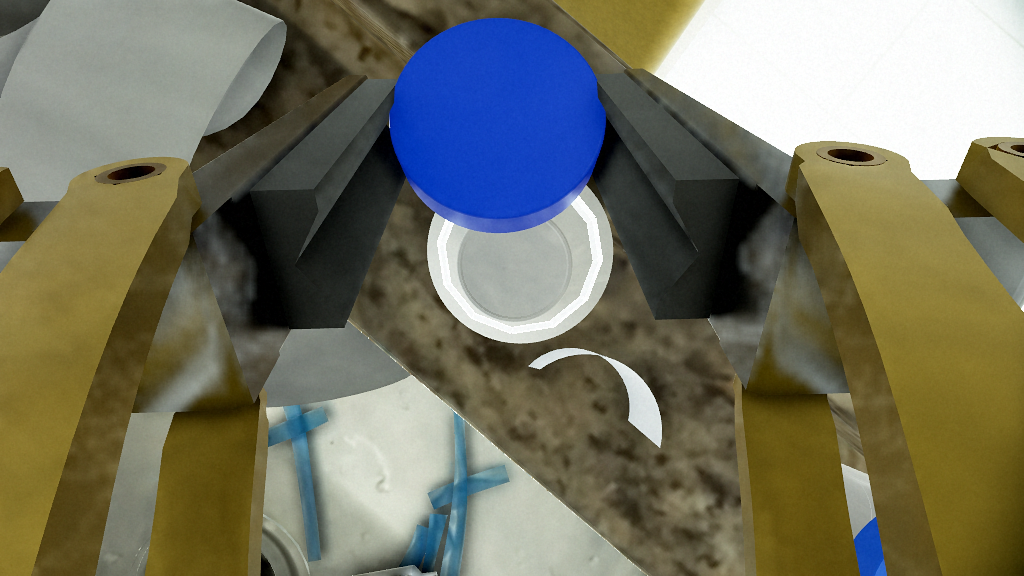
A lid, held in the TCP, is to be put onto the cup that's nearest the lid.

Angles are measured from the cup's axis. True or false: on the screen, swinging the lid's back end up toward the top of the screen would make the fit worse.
True

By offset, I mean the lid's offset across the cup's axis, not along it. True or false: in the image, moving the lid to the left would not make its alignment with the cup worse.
False

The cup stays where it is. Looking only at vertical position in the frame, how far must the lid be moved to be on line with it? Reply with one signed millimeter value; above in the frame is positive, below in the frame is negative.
-25.5 mm
